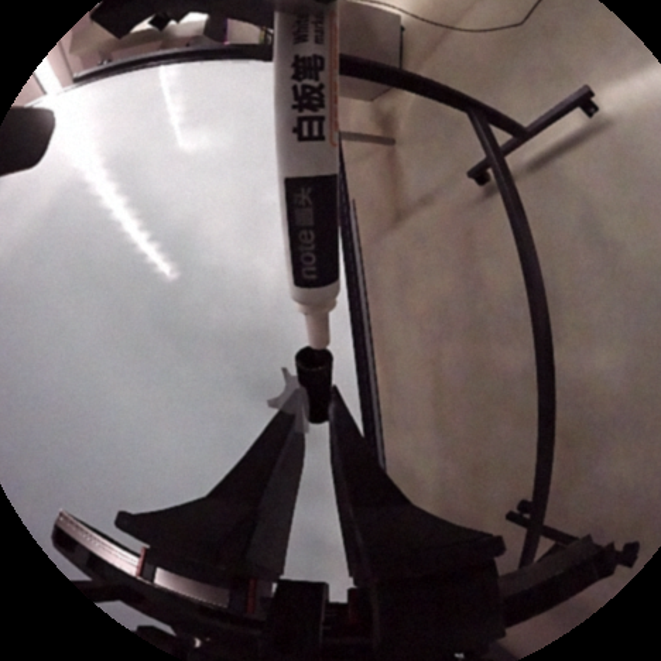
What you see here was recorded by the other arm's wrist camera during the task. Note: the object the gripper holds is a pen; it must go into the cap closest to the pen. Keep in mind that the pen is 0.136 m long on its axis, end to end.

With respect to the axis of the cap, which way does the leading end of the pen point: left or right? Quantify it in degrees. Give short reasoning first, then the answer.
Leading end at (320, 359)
50 mm back along its center line: (309, 213)
If it were straight, that would be at (320, 212)
The difference has a component of 11.0 px left
At about 3.89 px/mm, that's 11.0 / 3.89 = 2.8 mm
Its back end leans asin(2.8 / 50) = 3° that way, so its leading end points right
Answer: 3° right

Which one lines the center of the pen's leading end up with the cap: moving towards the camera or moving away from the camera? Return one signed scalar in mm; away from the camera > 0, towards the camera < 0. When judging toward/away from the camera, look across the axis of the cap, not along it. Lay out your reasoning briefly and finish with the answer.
Leading end at (320, 359), cap at (313, 357)
Gap along the axis ≈ 3.3 mm
Pushed straight in, it lands at (321, 365)
Its miss has a component of 8.8 px towards the camera
Scale that way ≈ 1.9 px/mm
Offset = 8.8 / 1.9 = 4.6 mm
Answer: +4.6

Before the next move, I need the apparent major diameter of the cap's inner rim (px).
32

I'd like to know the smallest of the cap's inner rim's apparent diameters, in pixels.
21

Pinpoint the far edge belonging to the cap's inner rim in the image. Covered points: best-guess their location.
(313, 346)

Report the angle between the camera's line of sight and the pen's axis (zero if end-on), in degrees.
47

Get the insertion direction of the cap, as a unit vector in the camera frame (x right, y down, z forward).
[-0.05, 0.85, 0.52]

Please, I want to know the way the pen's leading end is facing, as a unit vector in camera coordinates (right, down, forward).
[0.00, 0.85, 0.53]
